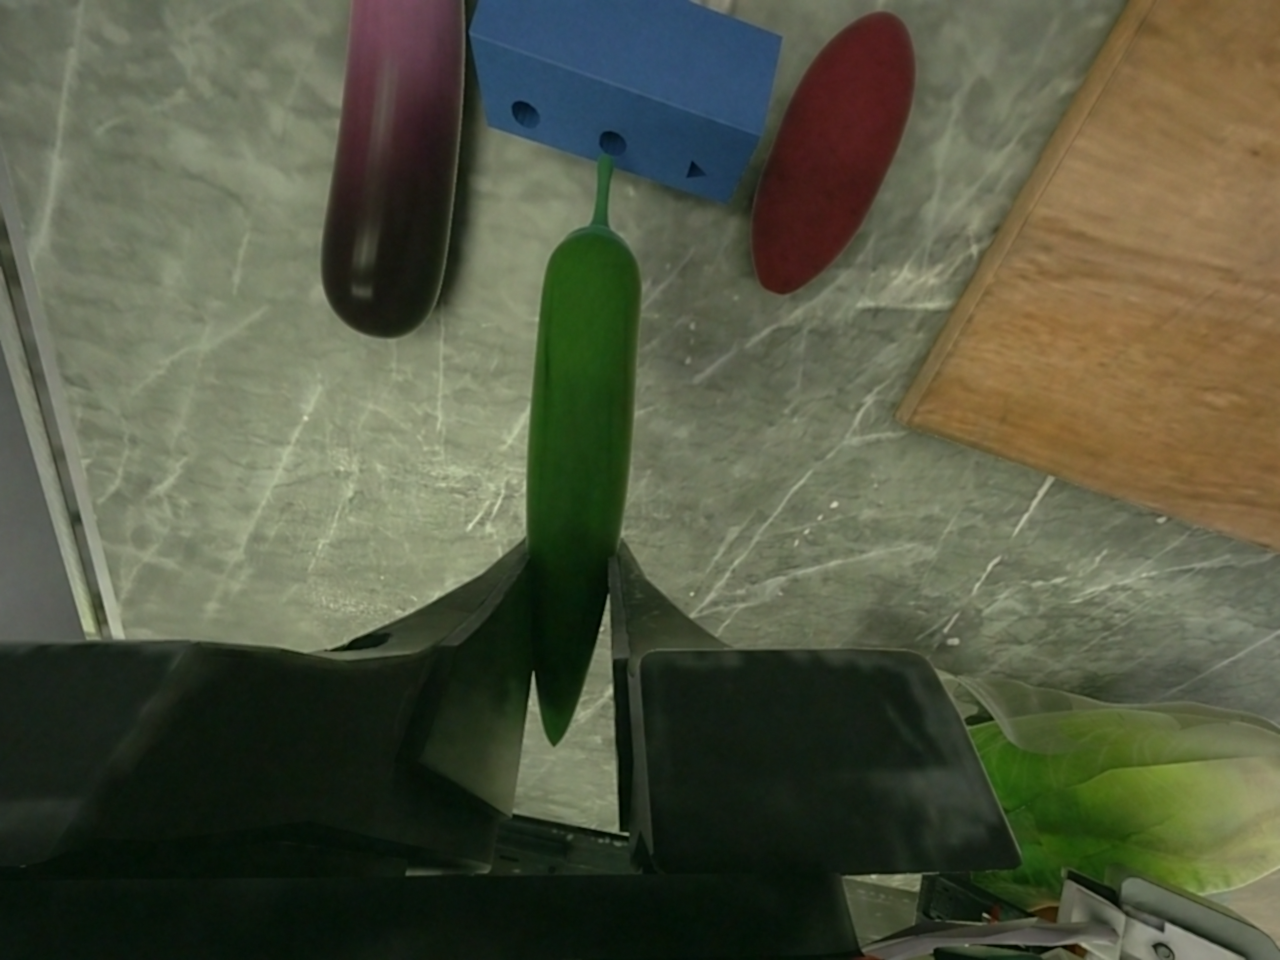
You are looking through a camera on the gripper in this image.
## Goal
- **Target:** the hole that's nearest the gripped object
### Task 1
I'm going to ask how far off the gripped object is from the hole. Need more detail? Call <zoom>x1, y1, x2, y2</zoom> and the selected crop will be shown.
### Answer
<zoom>470, 60, 690, 280</zoom>
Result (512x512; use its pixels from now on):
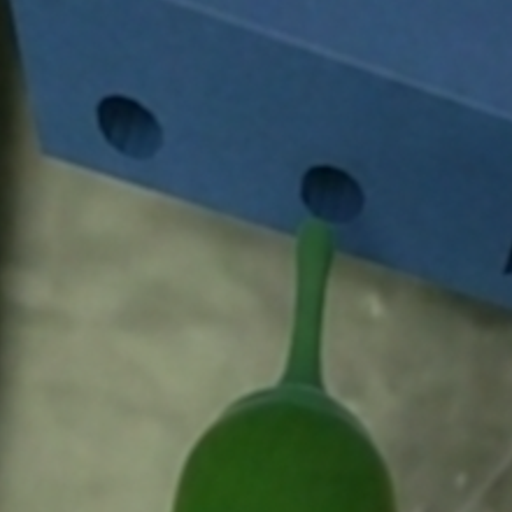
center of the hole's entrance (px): [331, 195]
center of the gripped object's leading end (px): [316, 231]
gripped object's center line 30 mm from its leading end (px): [298, 459]
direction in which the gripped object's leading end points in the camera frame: [0.07, -0.99, 0.10]
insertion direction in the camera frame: [0.21, -0.97, 0.13]
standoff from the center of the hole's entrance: 8.6 mm

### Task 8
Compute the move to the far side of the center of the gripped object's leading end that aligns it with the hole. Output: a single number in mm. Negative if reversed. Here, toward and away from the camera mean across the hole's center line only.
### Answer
3.7

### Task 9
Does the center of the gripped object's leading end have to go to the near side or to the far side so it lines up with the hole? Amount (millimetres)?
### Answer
far side, 3.7 mm

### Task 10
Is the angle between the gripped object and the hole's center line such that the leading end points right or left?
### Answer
left
